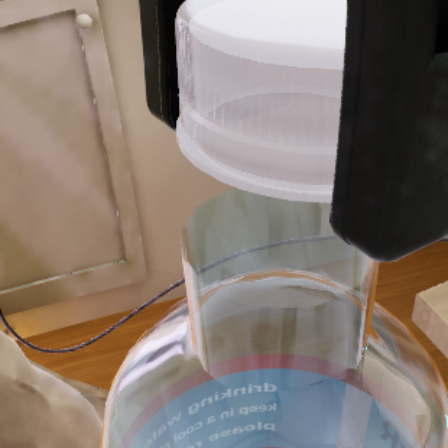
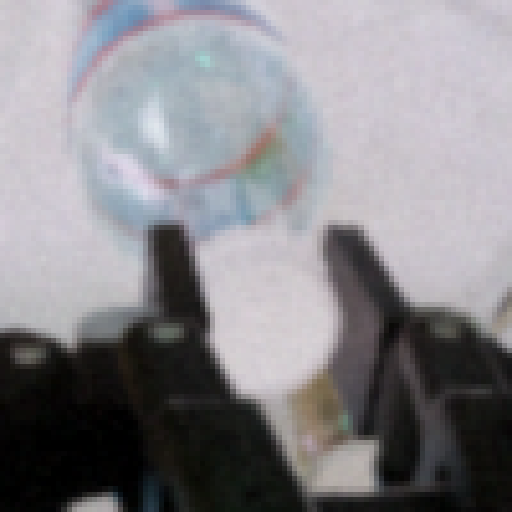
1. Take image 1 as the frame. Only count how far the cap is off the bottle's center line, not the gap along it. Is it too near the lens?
No
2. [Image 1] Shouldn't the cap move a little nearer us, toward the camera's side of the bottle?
Yes
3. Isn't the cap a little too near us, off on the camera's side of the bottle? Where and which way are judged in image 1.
No
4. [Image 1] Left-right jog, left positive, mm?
3.0 mm
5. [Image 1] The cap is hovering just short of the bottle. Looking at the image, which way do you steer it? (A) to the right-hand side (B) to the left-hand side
B
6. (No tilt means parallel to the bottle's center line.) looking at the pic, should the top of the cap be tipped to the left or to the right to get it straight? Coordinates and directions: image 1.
left
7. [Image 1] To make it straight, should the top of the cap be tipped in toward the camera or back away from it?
It should be tipped 5 degrees in toward the camera.
